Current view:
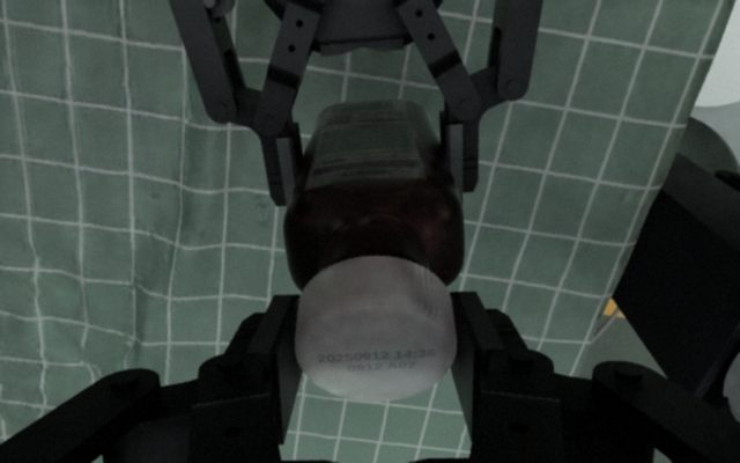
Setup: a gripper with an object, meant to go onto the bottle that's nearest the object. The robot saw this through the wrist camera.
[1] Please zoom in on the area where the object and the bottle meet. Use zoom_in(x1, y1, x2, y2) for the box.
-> zoom_in(260, 180, 480, 400)
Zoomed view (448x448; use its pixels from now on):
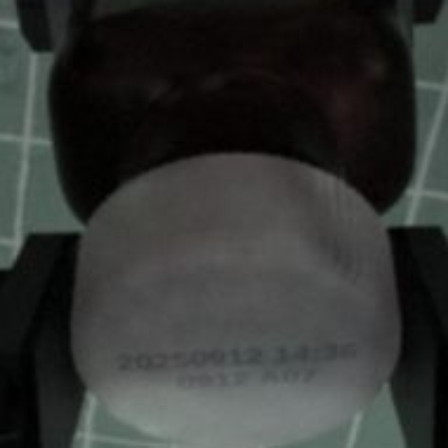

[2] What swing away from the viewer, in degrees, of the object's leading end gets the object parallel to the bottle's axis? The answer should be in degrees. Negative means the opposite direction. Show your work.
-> If it were straight, the object would be seen about 34° from end-on
It's seen about 48° from end-on
Its rear end leans 48 - 34 = 14° away from the viewer, so its leading end points toward the viewer
Answer: 14

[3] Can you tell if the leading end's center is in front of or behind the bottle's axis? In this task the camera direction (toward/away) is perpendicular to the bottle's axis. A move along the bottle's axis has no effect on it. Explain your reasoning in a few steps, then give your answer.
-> Leading end at (234, 265), bottle at (234, 244)
Gap along the axis ≈ 9.3 mm
Pushed straight on, it lands at (234, 227)
Its miss has a component of 17.3 px toward the viewer
Scale that way ≈ 6.01 px/mm
Offset = 17.3 / 6.01 = 2.9 mm
Answer: in front
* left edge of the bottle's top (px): (111, 246)
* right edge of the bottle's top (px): (357, 243)
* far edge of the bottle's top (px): (236, 343)
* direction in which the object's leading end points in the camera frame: [-0.01, -0.65, 0.76]
